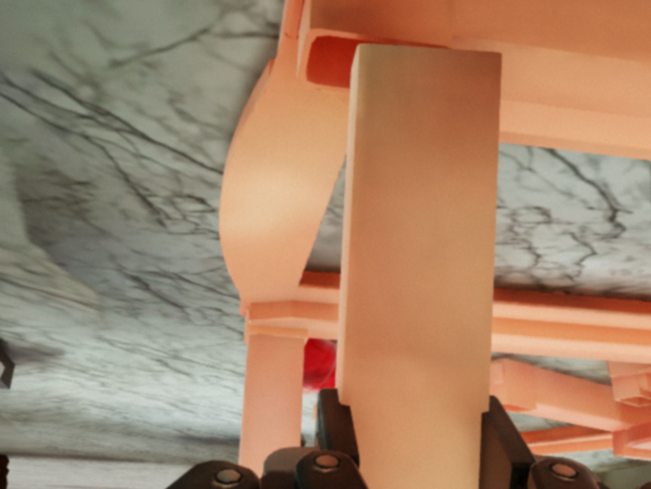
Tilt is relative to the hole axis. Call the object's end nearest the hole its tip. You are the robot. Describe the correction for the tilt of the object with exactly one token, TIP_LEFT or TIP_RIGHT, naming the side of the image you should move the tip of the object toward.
TIP_LEFT
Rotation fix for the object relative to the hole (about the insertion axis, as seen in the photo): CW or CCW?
CW
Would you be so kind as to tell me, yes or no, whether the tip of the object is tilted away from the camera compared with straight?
No
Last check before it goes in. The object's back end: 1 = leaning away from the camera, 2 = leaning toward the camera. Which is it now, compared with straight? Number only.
1
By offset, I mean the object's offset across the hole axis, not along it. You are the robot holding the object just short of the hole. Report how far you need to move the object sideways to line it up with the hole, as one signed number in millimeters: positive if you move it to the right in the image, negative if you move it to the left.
-13.6 mm
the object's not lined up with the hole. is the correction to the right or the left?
to the left
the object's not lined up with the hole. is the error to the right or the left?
to the right
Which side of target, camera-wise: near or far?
Near.
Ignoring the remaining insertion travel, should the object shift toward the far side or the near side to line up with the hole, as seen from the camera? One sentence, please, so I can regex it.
It should shift toward the far side.
